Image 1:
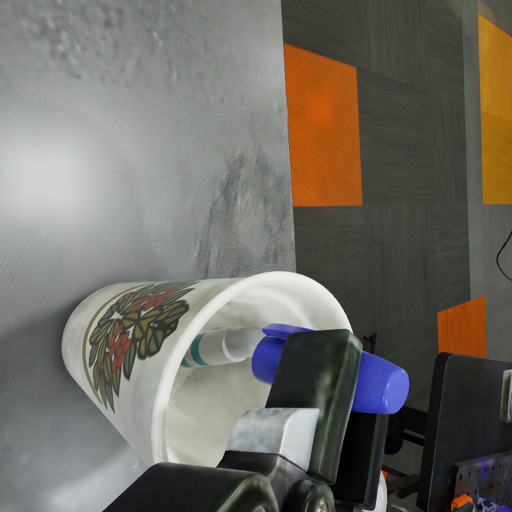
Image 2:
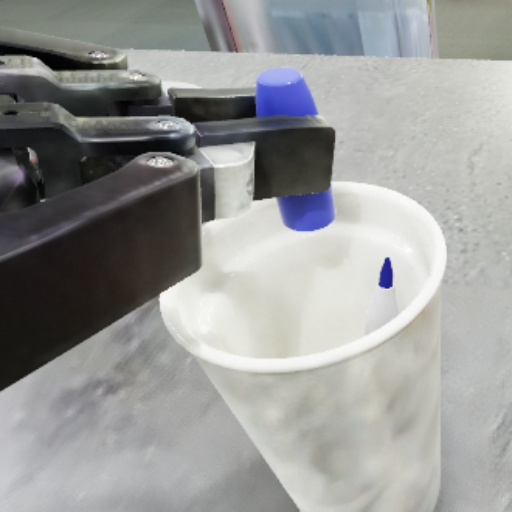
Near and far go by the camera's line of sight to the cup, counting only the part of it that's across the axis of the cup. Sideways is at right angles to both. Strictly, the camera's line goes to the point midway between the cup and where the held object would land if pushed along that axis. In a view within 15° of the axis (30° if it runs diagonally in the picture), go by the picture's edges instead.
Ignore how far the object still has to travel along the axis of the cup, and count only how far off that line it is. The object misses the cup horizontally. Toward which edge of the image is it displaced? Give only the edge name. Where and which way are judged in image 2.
right
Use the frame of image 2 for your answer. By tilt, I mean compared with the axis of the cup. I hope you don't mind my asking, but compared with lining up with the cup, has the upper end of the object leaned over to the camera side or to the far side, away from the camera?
Camera side
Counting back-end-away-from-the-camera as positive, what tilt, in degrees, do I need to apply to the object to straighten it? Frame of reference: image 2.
3 degrees
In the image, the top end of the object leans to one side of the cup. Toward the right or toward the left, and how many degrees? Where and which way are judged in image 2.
Toward the right, 2°
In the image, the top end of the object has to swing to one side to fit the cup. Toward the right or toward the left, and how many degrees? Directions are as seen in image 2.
Toward the left, 2°
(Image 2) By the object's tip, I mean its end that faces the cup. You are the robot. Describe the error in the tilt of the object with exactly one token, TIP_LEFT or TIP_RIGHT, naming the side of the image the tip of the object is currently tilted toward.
TIP_LEFT
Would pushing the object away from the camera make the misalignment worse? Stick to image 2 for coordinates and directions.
Yes
